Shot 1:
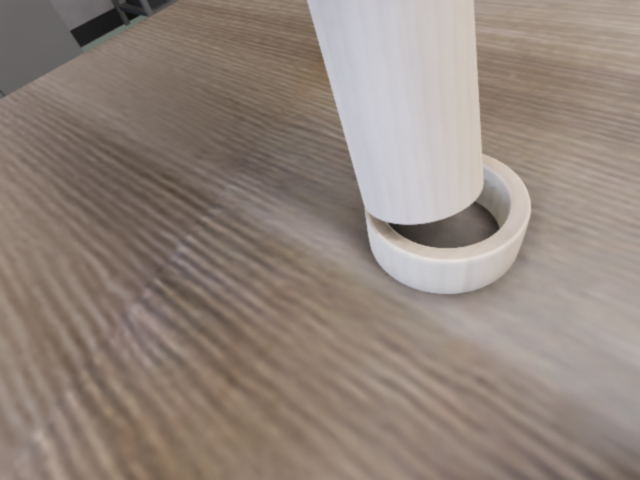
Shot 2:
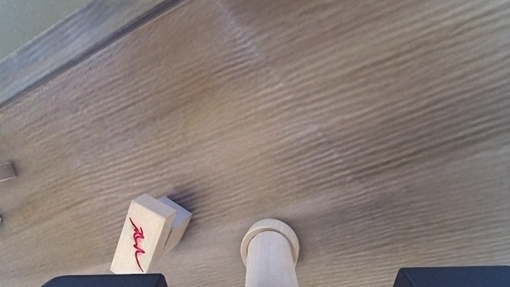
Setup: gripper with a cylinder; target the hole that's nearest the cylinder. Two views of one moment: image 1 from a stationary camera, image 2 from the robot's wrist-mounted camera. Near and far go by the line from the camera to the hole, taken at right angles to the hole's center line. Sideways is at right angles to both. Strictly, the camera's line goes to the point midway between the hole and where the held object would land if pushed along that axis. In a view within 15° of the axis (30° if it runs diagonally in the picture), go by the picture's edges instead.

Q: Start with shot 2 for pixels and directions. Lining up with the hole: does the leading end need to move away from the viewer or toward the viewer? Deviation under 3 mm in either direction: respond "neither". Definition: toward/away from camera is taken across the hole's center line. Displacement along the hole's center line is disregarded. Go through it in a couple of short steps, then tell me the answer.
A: Shot 2: leading end at (269, 251), hole at (267, 254)
Shot 1: leading end at (420, 188), hole at (443, 197)
Let g be the gap along the axis, d the offset away from shot 2's camera, and s the offset to the right in shot 2
s ≈ 0.0 mm
In shot 2 it looks -2.4 mm out along the axis: 0.54 g + 0.84 d = -2.4
In shot 1 it looks -5.8 mm across the axis (right is positive): 0.94 d - 0.35 s = -5.8
Solving: g = 5.2 mm, d = -6.2 mm
Answer: away
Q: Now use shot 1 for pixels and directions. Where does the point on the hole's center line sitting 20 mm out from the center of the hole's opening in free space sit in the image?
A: (447, 135)
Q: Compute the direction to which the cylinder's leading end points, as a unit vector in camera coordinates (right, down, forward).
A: [0.29, 0.76, 0.58]
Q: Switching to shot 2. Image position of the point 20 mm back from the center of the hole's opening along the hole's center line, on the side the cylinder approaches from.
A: (261, 270)
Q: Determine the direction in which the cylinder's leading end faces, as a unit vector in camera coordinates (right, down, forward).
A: [0.02, -0.16, 0.99]
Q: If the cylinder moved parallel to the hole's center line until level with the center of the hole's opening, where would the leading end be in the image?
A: (270, 247)
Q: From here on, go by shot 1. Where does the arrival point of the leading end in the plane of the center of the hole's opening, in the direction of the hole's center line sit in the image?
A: (420, 202)
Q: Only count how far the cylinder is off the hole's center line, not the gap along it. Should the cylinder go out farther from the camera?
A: Yes
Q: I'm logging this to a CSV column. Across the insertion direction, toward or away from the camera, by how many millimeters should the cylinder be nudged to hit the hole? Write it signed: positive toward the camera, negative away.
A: -2.0
